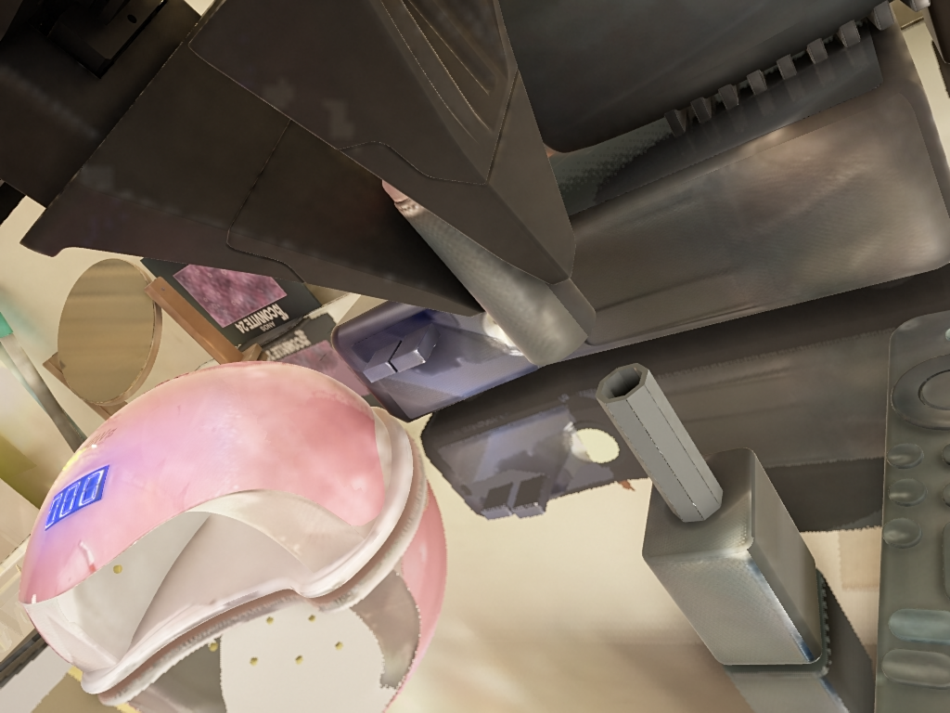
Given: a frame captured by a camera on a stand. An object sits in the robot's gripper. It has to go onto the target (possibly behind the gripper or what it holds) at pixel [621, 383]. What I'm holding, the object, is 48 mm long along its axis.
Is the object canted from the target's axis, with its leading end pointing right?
Yes

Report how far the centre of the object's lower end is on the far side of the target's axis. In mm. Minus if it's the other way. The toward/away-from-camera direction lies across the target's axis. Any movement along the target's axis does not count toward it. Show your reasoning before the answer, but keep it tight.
Leading end at [560, 333], target at [621, 383]
Gap along the axis ≈ 18.4 mm
Pushed straight on, it lands at [602, 397]
Its miss has a component of 2.0 px toward the camera
Scale that way ≈ 2.45 px/mm
Offset = 2.0 / 2.45 = 0.8 mm
Answer: -0.8

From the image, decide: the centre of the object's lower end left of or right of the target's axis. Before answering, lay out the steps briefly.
Leading end at [560, 333], target at [621, 383]
Gap along the axis ≈ 18.4 mm
Pushed straight on, it lands at [602, 397]
Its miss has a component of 23.7 px left
Scale that way ≈ 4.63 px/mm
Offset = 23.7 / 4.63 = 5.1 mm
Answer: Left

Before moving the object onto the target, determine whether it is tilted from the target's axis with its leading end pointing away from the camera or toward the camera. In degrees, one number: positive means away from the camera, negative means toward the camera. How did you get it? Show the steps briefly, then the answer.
Leading end at [560, 333]
20 mm back along its center line: [503, 265]
If it were straight, that would be at [508, 256]
The difference has a component of 3.2 px toward the camera
At about 1.57 px/mm, that's 3.2 / 1.57 = 2.0 mm
Its rear end leans asin(2.0 / 20) = 6° that way, so its leading end points away from the camera
Answer: 6
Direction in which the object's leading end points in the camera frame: [0.61, 0.65, 0.46]
